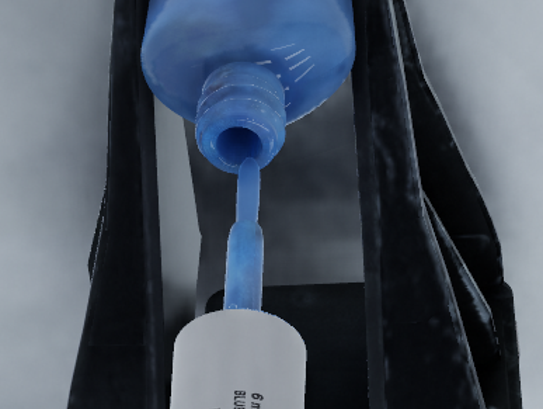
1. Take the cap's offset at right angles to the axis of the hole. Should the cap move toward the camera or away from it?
toward
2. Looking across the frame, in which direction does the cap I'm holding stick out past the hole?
To the right.
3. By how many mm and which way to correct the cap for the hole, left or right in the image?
1.7 mm left
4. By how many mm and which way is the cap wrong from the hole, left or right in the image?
1.7 mm right
